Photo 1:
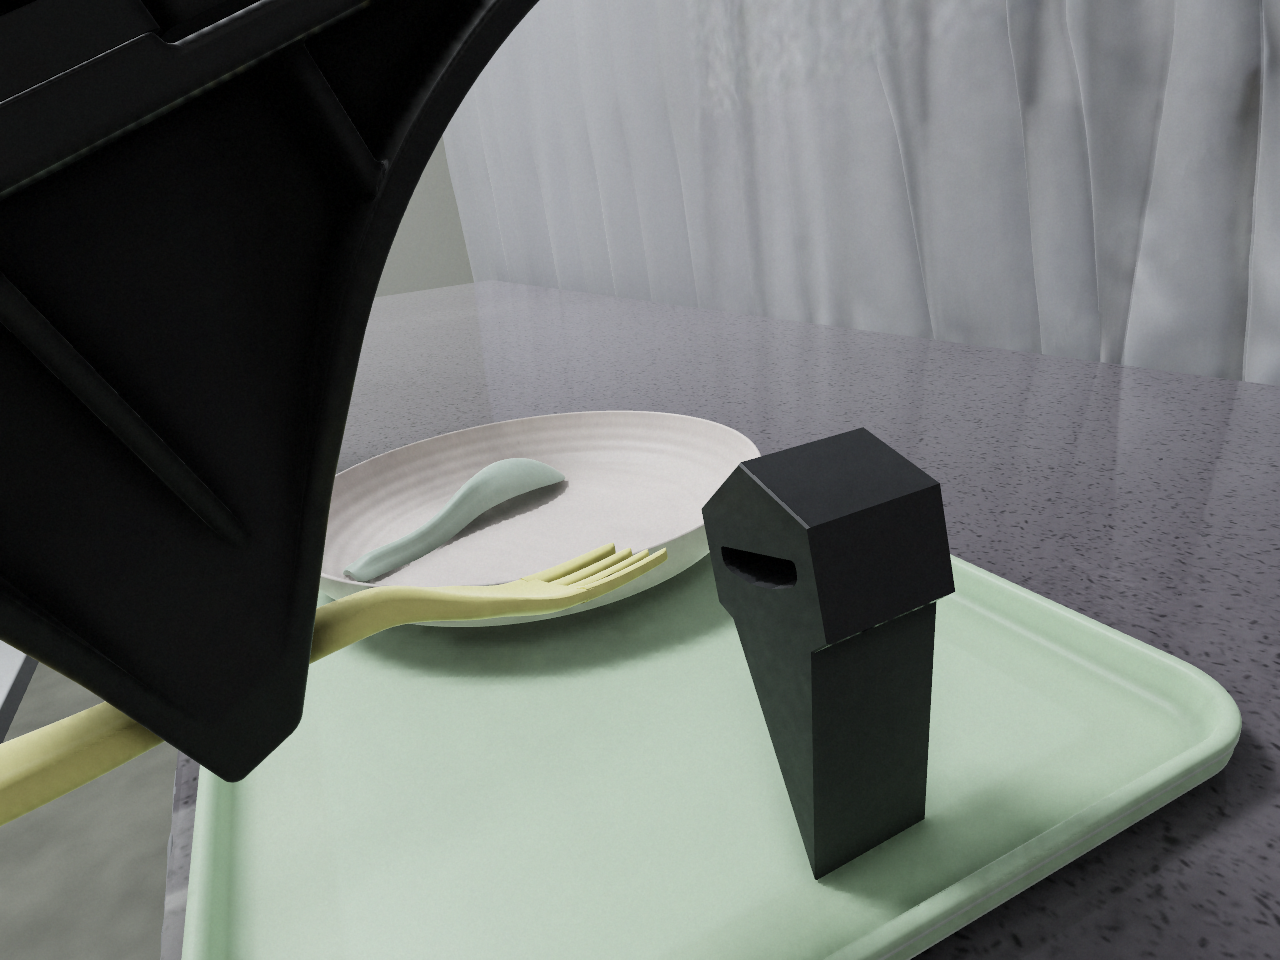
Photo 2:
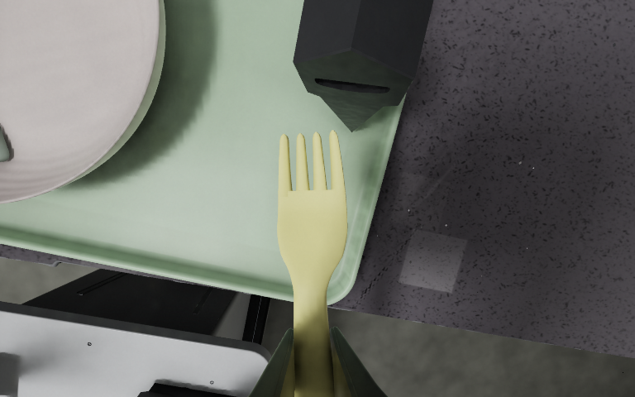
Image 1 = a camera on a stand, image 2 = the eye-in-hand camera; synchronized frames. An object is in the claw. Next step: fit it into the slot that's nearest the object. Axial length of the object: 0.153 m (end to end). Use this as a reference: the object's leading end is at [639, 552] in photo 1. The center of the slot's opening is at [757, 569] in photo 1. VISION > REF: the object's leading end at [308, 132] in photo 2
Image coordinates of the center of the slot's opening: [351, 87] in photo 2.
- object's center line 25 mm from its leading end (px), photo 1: [545, 598]
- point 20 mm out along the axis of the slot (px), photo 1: [677, 598]
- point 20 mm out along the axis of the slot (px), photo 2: [340, 138]
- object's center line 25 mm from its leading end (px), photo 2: [311, 200]
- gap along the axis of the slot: 21 mm
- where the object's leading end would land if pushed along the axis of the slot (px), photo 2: [320, 71]
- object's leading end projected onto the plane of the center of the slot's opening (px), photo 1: [723, 525]
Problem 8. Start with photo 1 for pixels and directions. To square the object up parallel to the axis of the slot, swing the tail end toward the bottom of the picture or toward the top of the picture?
up
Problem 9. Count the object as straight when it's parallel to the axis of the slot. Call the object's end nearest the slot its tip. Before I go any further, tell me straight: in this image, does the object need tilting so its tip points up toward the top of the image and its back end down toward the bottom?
No
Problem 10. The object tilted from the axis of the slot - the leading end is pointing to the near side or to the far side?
far side
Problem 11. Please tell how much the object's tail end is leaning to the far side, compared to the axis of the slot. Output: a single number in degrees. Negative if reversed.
-12
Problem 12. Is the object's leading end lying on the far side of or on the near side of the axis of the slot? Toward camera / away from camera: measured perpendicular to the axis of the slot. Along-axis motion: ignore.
far side
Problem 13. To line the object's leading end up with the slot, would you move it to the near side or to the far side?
near side
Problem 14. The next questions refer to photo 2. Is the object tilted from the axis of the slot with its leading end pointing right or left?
left
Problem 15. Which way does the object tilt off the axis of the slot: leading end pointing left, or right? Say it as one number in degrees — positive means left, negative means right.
14
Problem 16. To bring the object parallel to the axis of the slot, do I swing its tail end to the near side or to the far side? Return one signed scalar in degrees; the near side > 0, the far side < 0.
1
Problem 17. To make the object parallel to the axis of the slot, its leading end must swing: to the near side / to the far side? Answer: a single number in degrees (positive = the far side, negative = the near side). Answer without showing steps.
1
